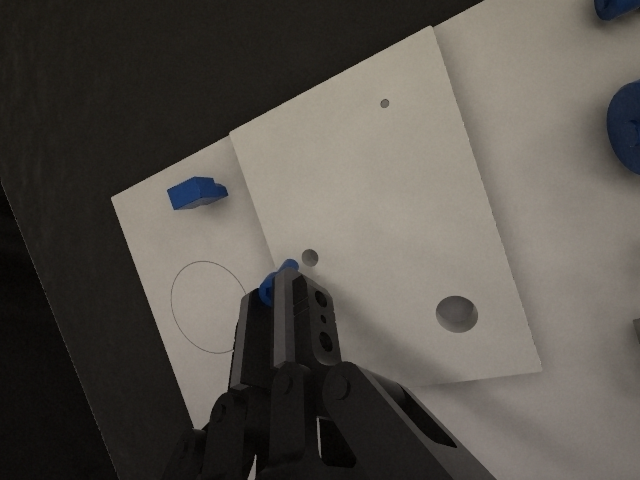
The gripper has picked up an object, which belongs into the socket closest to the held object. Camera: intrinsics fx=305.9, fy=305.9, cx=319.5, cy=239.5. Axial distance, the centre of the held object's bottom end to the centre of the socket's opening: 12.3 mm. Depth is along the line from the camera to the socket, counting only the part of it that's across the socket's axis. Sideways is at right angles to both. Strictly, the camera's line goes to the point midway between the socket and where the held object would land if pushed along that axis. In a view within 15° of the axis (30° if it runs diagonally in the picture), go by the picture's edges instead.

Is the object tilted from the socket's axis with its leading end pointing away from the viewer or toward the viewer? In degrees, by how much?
Hard to tell from this view: somewhere between 5.0° toward and 32.0° away. A closer look or another angle would help.
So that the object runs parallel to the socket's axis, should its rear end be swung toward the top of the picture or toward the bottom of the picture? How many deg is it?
Can't tell exactly from this view: probably between 41.0° up and 3.0° up. A closer look or another angle would help.
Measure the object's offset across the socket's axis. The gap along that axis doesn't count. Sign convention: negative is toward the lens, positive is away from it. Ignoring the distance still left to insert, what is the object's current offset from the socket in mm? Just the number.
4.8
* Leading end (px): x=291, y=265
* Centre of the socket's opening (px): x=309, y=258
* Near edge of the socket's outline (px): x=316, y=254
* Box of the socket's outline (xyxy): [301, 249, 318, 266]
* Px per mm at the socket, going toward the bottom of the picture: 2.0
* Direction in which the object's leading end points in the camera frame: [0.17, -0.33, 0.93]
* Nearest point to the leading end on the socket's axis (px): x=300, y=263
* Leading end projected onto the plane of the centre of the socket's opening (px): x=301, y=260
